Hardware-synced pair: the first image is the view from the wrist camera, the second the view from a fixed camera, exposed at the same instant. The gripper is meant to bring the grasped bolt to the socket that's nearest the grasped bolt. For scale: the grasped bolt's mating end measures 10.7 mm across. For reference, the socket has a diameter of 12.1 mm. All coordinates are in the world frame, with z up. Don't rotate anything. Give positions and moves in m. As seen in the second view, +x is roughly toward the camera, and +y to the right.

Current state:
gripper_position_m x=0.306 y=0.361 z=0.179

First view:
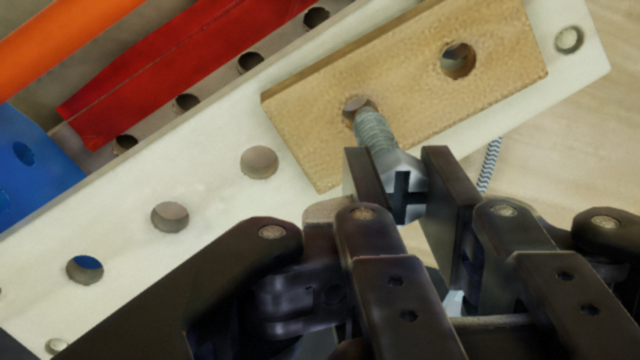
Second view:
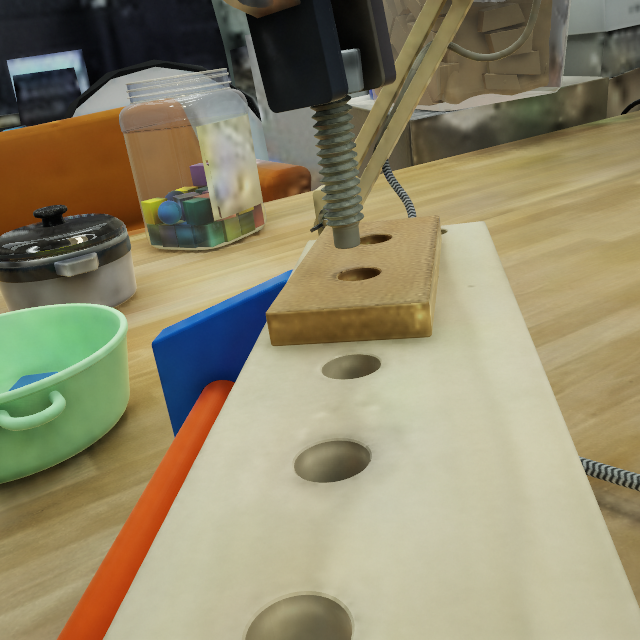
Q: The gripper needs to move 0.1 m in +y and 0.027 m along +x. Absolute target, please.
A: x=0.333 y=0.461 z=0.179
